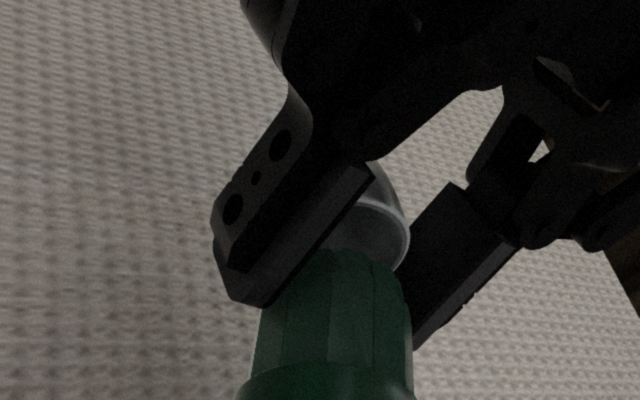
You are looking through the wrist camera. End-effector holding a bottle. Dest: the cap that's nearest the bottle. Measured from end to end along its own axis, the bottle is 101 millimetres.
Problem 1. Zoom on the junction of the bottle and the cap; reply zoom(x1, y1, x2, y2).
zoom(190, 100, 490, 400)
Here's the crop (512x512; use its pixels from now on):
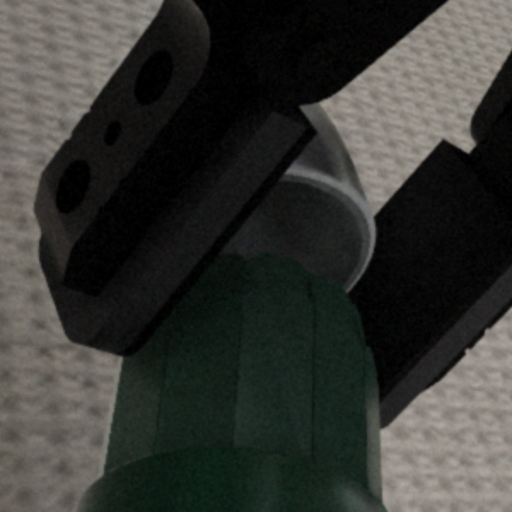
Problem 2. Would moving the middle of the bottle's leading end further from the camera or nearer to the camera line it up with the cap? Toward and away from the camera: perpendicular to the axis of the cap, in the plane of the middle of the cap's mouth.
nearer
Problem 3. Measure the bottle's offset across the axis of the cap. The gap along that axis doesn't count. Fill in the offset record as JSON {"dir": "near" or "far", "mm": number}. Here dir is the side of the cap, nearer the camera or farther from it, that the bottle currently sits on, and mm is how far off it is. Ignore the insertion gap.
{"dir": "far", "mm": 3}
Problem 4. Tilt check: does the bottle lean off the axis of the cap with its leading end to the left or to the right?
right
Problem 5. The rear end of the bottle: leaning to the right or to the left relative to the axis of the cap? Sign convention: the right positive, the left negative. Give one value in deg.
-14
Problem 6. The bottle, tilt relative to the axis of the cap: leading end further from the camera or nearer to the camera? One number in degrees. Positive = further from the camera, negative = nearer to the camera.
9
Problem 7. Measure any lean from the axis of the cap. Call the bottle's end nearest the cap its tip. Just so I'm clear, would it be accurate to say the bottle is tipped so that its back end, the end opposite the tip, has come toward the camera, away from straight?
Yes
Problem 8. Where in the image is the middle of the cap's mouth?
(237, 266)
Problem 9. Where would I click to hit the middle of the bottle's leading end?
(249, 328)
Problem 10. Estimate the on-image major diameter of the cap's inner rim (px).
258 px
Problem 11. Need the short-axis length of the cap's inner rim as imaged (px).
153 px
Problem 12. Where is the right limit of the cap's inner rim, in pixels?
(362, 234)
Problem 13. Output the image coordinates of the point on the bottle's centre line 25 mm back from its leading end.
(238, 492)
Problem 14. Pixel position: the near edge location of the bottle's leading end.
(232, 247)
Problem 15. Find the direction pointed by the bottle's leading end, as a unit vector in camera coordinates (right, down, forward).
[0.07, -0.67, 0.74]
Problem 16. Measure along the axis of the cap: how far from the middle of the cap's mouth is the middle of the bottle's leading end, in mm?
8 mm
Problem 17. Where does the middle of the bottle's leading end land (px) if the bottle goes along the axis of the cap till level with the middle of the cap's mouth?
(237, 282)
